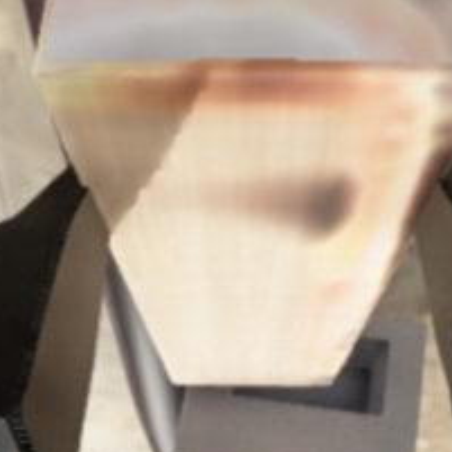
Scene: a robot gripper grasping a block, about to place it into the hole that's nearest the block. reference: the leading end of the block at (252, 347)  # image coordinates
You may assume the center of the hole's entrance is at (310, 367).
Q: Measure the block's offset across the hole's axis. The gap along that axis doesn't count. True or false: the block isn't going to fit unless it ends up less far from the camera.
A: True

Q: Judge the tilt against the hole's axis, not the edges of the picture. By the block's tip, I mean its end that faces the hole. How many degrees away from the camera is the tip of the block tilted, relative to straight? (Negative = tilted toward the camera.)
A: 2°

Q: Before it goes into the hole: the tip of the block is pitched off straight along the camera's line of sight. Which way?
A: Away from the lens

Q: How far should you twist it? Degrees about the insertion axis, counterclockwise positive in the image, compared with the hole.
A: -9

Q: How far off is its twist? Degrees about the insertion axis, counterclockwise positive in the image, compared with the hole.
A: +9

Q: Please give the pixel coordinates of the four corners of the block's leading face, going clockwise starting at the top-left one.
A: (175, 309), (329, 310), (331, 386), (172, 384)

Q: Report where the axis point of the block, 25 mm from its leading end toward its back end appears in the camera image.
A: (253, 325)

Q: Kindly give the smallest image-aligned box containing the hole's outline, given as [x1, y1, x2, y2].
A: [226, 318, 390, 416]

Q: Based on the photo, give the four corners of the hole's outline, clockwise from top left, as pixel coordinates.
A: (239, 318), (390, 340), (382, 416), (226, 393)

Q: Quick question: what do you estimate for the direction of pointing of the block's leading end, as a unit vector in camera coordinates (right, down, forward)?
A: [0.06, 0.39, 0.92]

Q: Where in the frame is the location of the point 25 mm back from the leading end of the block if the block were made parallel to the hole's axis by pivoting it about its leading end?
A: (253, 322)

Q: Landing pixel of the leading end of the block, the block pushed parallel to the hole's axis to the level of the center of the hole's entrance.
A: (252, 353)
